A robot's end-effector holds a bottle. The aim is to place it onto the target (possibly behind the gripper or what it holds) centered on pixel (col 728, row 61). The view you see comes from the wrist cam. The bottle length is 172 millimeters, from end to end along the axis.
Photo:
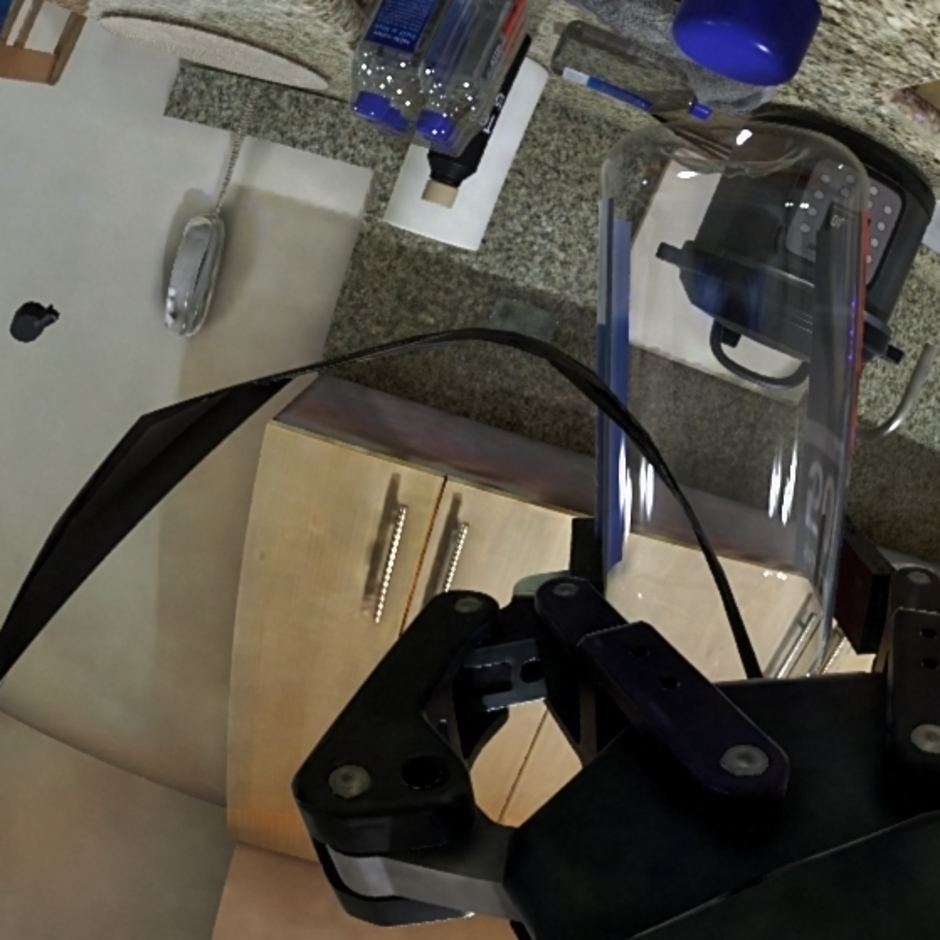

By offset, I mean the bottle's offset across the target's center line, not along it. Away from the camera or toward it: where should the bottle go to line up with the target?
Toward it
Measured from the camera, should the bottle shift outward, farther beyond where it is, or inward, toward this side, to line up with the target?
Inward
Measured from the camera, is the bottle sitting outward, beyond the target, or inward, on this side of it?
Outward
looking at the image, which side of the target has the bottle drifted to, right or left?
right
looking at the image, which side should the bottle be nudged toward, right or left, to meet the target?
left
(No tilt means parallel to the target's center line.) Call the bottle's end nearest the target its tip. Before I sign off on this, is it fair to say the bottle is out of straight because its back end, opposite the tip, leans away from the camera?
No
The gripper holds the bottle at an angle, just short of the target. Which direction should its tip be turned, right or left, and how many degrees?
Right, 21 degrees
